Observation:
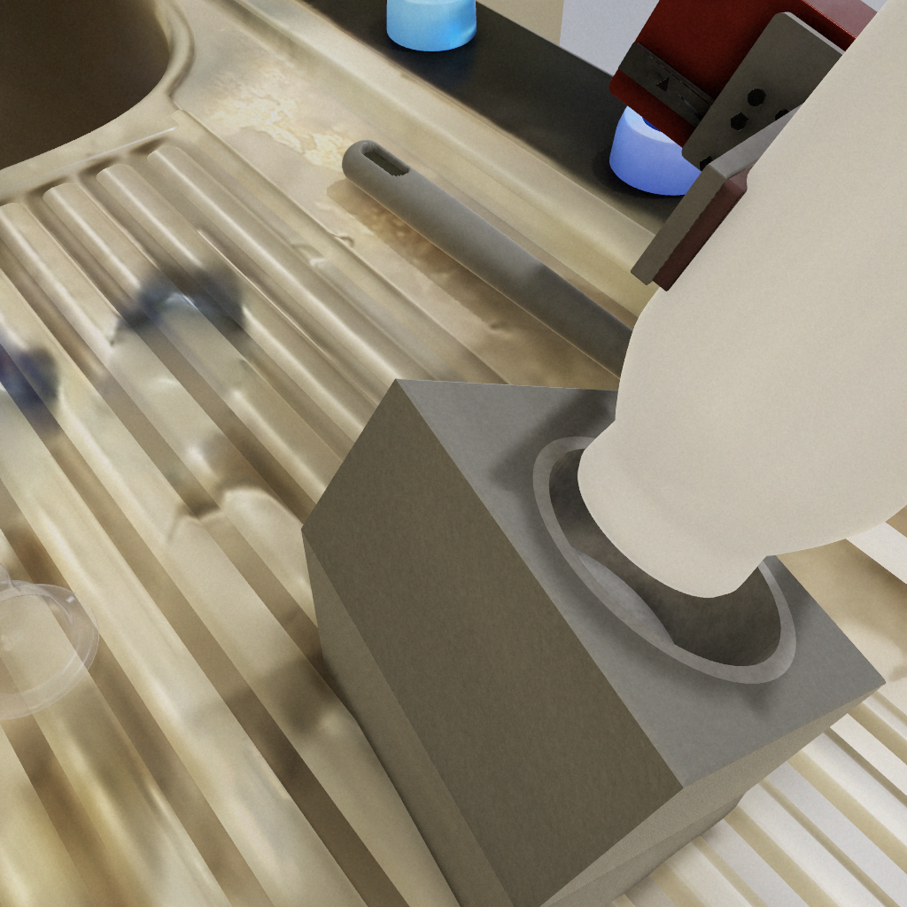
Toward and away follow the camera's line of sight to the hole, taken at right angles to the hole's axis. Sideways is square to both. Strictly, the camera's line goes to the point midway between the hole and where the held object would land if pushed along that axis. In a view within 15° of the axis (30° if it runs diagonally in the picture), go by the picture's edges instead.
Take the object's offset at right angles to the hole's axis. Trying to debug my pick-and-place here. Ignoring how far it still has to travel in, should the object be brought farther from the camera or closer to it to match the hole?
Farther

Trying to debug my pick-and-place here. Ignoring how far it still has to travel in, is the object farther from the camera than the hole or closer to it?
Closer

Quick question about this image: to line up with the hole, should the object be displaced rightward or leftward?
It should be displaced rightward.
